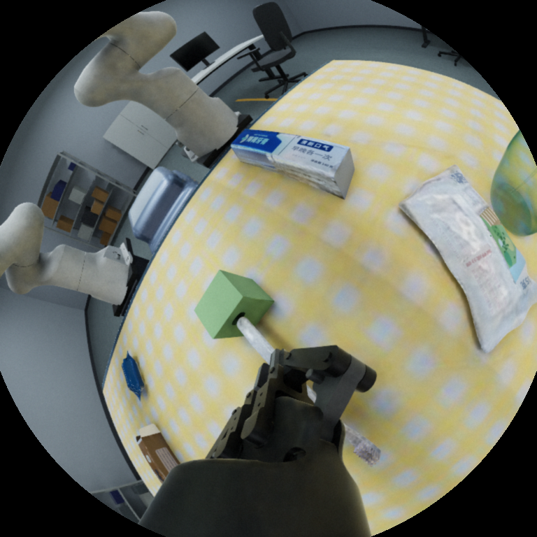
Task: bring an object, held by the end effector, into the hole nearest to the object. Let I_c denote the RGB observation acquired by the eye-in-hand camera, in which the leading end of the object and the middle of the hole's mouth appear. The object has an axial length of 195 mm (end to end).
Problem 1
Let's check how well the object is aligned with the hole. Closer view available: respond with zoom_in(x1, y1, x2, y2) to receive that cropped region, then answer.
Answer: zoom_in(190, 290, 290, 390)
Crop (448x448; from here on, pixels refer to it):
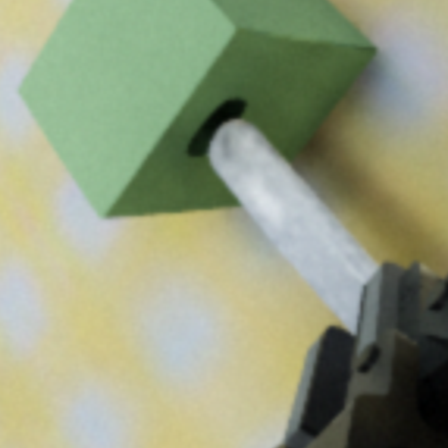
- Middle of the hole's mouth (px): (216, 128)
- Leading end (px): (220, 129)
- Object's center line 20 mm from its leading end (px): (267, 189)
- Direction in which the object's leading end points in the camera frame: [-0.60, -0.54, 0.59]
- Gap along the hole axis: 1 mm
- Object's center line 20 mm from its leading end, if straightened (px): (270, 189)
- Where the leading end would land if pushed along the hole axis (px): (218, 126)

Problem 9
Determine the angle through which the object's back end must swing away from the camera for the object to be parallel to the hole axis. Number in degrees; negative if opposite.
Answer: 3.4

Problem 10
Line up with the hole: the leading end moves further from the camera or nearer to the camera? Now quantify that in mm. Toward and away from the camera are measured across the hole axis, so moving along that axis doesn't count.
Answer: 0 mm
